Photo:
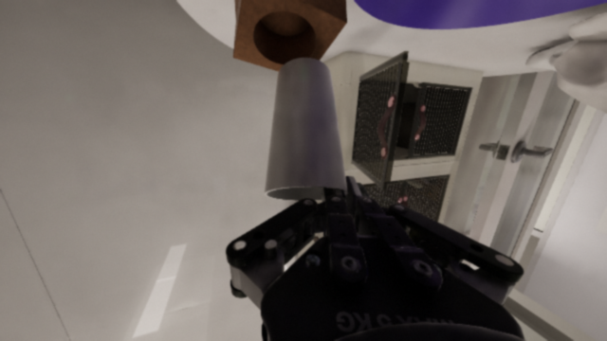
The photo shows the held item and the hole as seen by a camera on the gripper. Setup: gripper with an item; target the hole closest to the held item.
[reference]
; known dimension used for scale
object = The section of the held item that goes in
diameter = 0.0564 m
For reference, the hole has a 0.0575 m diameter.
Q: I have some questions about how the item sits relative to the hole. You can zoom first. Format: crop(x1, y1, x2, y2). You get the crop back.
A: crop(150, 0, 470, 320)
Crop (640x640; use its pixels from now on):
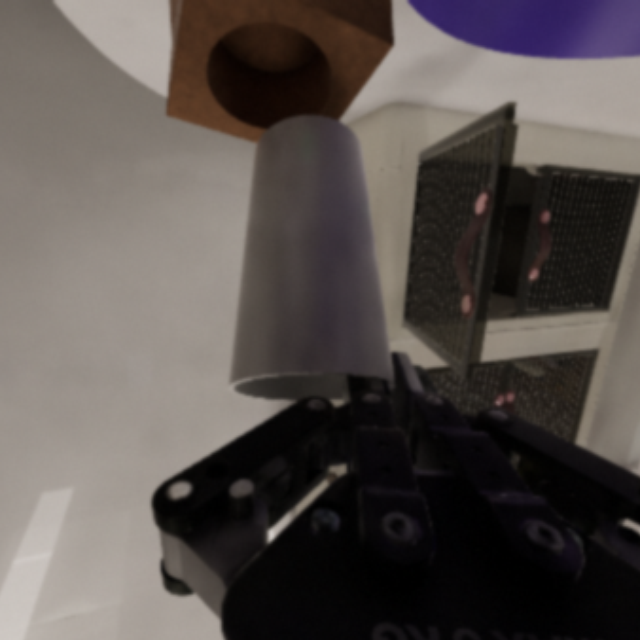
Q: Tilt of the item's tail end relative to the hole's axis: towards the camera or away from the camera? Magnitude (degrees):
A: Towards, 5.6°
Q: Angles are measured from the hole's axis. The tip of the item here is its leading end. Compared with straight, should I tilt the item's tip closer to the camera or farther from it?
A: Closer to the camera.
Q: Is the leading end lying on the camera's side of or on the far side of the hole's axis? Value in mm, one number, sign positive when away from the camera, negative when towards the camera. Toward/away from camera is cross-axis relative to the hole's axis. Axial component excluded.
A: 13.2
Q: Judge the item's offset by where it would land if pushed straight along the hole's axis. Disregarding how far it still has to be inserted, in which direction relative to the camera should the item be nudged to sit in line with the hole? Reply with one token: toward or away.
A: toward
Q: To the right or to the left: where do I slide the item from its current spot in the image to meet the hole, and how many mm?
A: To the left, 18.4 mm
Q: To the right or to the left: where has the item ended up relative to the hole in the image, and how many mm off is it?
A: To the right, 18.4 mm
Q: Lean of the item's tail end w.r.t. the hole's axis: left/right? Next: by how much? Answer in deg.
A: Right, 0.3°
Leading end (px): (308, 160)
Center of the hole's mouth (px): (270, 84)
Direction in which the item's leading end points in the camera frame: [-0.01, -0.96, 0.29]
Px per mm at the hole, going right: 2.2
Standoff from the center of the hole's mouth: 29.3 mm
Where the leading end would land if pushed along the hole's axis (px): (308, 108)
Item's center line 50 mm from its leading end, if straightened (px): (308, 256)
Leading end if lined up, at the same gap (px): (269, 139)
